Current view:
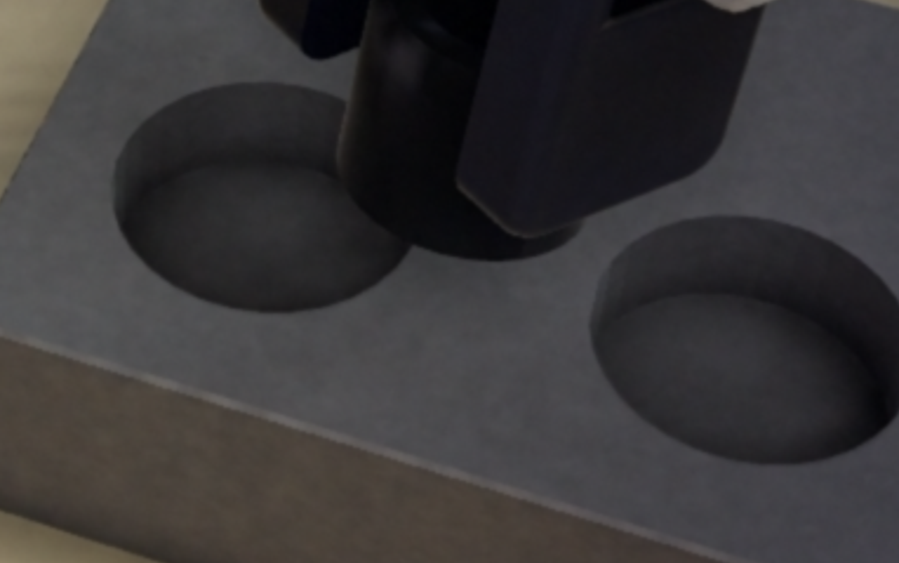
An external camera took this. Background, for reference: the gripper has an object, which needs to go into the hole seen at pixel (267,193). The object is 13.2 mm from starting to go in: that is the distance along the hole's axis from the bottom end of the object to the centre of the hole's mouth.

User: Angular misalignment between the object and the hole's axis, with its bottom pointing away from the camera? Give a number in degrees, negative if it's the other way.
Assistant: -8.1
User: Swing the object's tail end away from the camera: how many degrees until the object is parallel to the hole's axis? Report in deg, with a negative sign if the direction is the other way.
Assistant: -8.1
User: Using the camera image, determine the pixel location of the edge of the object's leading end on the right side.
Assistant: [593, 197]
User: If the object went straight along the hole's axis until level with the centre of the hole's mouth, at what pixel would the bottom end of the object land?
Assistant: [448, 282]
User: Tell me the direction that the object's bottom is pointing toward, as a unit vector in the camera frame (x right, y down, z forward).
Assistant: [-0.11, 0.74, 0.66]
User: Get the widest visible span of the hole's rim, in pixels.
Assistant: 311 px
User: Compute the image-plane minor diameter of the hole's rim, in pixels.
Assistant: 229 px
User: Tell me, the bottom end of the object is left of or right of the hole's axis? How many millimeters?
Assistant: right, 15.7 mm
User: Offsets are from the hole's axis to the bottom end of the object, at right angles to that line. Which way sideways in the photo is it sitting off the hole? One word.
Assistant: right
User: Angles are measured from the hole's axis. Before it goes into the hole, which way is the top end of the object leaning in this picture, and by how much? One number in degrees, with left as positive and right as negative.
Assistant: -4.8°
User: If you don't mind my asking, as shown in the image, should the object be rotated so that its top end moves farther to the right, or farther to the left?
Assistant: Its top end should move 4.8° farther to the left.
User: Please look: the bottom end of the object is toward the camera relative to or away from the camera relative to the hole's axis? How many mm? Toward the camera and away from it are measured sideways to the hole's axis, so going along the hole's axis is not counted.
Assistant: toward, 7.3 mm
